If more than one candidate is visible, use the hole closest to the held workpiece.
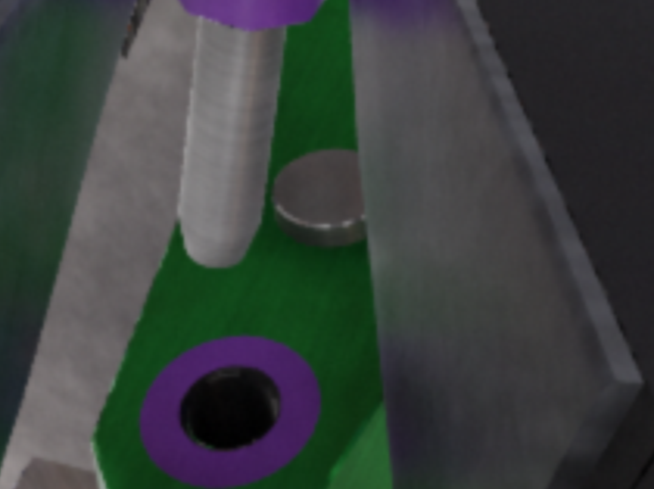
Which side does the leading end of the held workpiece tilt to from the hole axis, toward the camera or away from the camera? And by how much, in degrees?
Away, 3 degrees

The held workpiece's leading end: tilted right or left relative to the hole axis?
Left

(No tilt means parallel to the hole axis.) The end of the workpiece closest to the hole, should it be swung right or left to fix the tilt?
It should be swung right.

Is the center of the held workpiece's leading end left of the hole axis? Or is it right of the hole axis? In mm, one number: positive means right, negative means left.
0.9

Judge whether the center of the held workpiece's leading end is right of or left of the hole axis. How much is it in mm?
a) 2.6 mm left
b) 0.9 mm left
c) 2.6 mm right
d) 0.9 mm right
d

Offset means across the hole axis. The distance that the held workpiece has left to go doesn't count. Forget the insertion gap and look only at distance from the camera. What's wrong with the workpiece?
Too far from the camera.

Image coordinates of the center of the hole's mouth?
(230, 407)

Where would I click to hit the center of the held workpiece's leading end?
(216, 248)

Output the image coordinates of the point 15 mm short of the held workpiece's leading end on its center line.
(231, 118)

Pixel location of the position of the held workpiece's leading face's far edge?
(212, 224)

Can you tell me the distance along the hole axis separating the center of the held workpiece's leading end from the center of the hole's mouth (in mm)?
17.0 mm

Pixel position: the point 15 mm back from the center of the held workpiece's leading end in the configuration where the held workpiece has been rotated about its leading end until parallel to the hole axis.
(196, 117)

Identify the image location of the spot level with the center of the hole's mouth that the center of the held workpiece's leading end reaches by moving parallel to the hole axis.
(236, 384)
